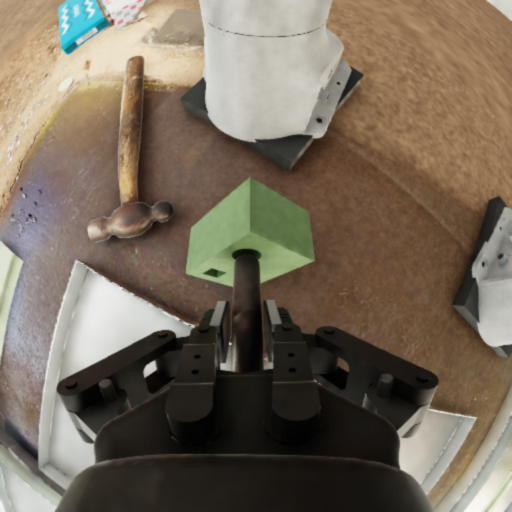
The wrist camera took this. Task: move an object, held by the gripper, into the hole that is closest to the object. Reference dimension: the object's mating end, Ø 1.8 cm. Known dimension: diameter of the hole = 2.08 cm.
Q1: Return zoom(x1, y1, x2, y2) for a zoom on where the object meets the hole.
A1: zoom(180, 220, 330, 370)
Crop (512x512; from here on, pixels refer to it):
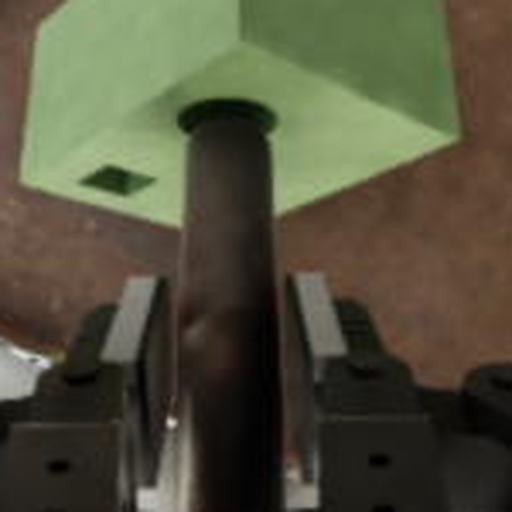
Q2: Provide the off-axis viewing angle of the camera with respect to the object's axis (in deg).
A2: 53°
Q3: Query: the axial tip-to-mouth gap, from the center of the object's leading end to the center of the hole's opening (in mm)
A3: 2.5 mm
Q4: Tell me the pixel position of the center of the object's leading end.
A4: (228, 139)
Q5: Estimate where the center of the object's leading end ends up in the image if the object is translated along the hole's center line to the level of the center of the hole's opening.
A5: (228, 129)
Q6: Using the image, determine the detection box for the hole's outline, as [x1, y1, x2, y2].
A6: [176, 97, 278, 143]
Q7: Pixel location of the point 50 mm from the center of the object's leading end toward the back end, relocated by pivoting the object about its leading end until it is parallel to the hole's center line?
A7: (228, 379)
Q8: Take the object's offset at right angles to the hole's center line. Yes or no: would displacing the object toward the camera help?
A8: Yes
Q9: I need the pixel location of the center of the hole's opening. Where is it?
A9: (227, 121)
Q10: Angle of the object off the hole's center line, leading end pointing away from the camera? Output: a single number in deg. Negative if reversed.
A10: 12
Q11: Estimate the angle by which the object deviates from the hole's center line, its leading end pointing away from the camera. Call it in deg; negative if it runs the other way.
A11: 12
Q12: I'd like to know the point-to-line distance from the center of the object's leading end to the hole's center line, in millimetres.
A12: 3.4 mm
